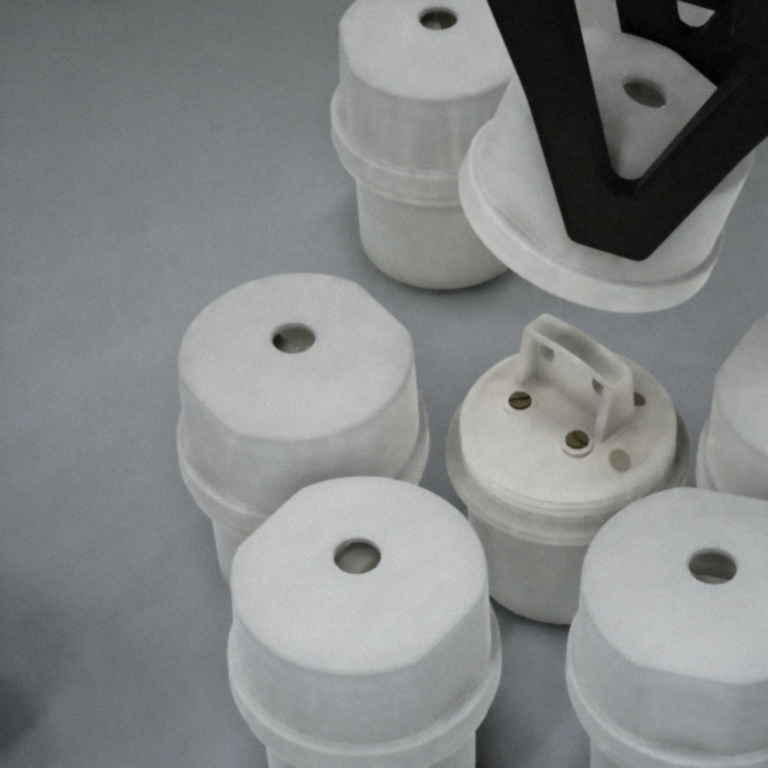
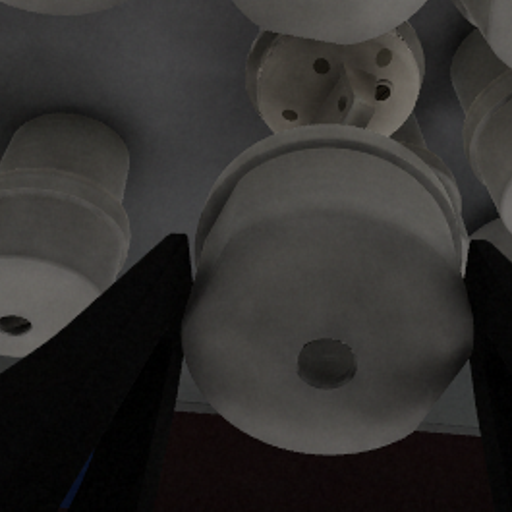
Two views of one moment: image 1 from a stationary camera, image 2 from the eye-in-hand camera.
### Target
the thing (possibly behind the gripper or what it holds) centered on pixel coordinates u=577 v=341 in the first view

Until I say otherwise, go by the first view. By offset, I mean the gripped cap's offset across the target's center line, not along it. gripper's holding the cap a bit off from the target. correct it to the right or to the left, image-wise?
to the left
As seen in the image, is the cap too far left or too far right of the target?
Too far right
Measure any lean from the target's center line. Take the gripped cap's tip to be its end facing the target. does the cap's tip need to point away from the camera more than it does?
yes
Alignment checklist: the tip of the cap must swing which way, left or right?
right
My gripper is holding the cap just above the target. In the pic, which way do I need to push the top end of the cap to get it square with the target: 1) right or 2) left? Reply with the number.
2
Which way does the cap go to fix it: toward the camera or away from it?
Toward the camera, 5.9 mm.
